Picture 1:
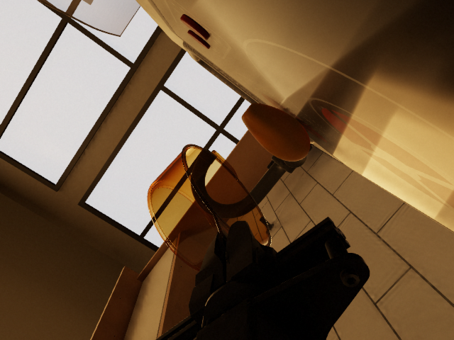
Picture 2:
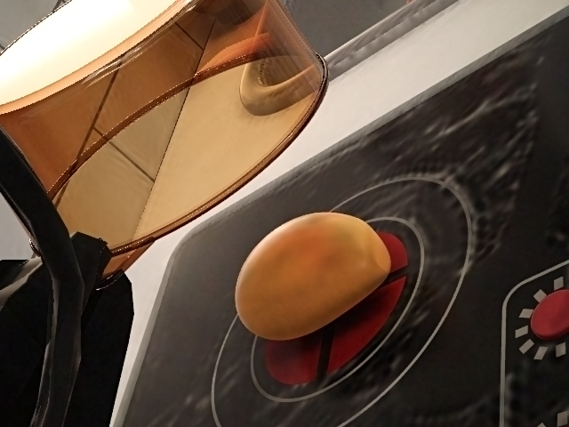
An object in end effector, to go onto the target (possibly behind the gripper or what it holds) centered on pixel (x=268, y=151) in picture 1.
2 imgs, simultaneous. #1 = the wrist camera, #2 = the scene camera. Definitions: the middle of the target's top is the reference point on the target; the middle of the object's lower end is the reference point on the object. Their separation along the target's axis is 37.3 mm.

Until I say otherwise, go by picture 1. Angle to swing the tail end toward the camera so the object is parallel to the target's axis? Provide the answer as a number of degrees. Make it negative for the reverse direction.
+4

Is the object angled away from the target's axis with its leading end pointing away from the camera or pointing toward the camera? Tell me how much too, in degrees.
toward, 4°
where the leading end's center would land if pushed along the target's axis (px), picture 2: (278, 243)

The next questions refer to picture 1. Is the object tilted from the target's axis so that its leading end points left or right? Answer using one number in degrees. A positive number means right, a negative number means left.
+13

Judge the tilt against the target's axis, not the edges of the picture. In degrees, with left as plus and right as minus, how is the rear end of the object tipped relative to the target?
+13°
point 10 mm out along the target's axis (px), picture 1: (259, 163)
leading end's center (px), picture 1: (229, 193)
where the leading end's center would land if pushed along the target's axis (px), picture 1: (264, 148)
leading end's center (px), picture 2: (177, 151)
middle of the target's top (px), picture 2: (269, 250)
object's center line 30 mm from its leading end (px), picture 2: (111, 50)
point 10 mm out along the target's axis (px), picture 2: (243, 227)
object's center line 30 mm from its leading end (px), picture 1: (197, 220)

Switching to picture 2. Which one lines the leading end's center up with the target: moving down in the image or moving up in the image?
down

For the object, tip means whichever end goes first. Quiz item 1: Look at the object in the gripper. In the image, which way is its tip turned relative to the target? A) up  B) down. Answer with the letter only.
B

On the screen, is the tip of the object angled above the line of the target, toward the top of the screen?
No

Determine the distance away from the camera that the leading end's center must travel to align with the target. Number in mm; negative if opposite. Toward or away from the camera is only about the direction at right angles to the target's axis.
+1.1
